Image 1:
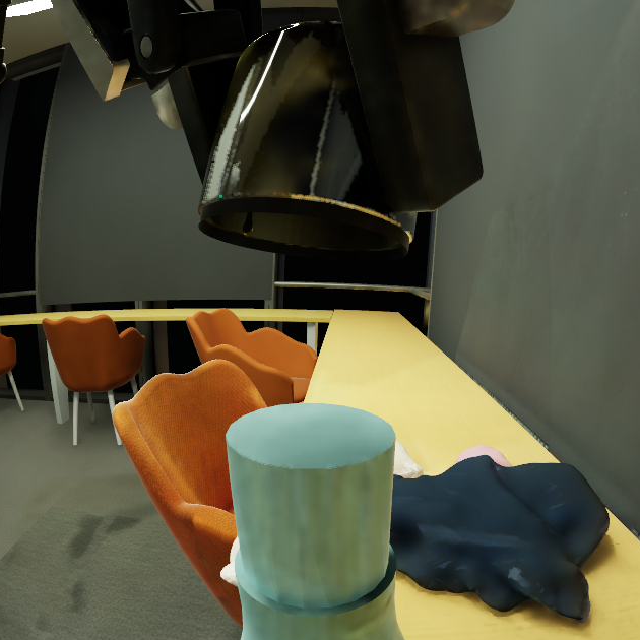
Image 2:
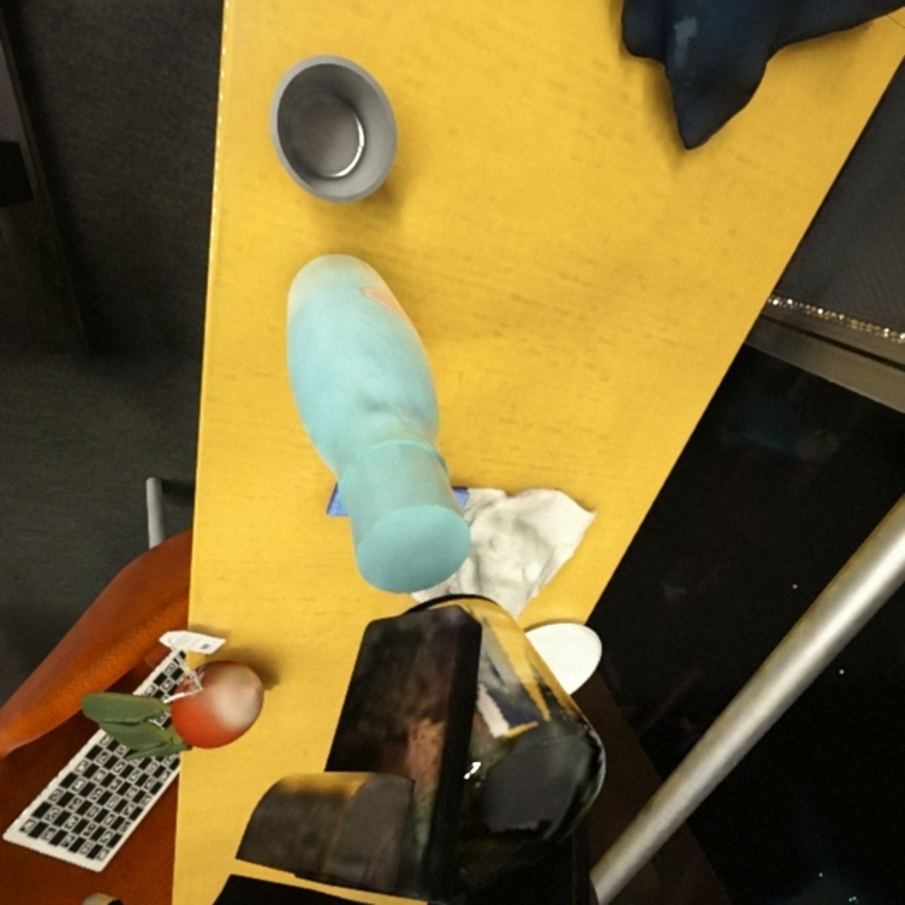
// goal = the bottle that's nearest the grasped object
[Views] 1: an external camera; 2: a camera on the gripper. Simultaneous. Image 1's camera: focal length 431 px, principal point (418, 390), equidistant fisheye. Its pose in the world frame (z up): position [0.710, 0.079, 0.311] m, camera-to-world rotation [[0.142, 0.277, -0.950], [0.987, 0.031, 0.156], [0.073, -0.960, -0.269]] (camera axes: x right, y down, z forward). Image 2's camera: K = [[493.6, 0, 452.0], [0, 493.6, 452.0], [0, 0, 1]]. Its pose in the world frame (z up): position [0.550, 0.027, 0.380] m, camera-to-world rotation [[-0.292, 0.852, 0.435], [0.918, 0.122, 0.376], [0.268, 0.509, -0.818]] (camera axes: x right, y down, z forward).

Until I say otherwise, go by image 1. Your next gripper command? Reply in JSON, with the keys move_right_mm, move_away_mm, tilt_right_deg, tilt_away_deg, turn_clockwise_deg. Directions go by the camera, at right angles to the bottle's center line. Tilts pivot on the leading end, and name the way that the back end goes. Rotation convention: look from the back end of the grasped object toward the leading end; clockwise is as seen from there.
{"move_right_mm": 2.3, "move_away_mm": 0.7, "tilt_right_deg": -6, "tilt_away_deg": -7, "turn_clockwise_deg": 0}
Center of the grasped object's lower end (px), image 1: (302, 242)
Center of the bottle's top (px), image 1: (310, 429)
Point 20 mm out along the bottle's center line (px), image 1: (312, 322)
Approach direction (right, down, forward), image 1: [-0.07, 0.96, 0.27]
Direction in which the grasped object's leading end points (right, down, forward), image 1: [-0.14, 0.98, 0.13]
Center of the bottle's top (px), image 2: (415, 552)
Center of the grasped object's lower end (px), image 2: (437, 661)
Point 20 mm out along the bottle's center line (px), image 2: (433, 609)
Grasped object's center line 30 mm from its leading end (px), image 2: (502, 800)
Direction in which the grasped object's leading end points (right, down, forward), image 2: [-0.38, -0.41, 0.83]
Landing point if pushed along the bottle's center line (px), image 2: (407, 554)
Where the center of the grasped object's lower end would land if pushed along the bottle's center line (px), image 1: (298, 430)
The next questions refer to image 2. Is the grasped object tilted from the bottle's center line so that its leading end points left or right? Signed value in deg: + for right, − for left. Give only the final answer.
-8
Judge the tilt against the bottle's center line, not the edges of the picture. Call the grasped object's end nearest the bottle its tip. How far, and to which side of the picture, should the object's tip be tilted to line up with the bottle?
8° to the right
